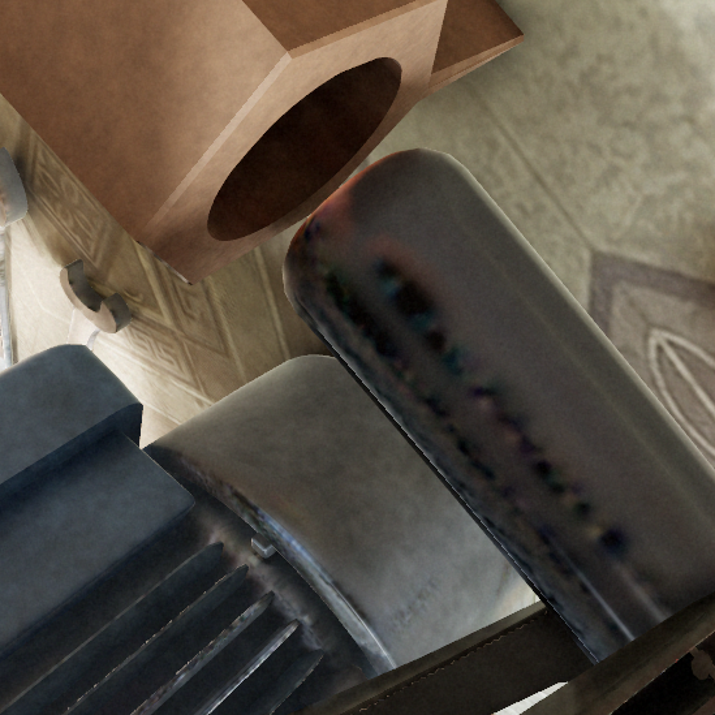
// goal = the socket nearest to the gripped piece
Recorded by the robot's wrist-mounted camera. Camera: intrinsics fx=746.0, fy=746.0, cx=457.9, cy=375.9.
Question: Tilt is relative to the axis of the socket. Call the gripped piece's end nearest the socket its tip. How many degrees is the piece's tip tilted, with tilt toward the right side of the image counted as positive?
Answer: 2.0°
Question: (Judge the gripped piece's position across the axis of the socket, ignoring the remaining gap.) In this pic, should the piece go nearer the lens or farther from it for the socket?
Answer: Nearer
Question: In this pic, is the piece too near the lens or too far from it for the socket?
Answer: Too far
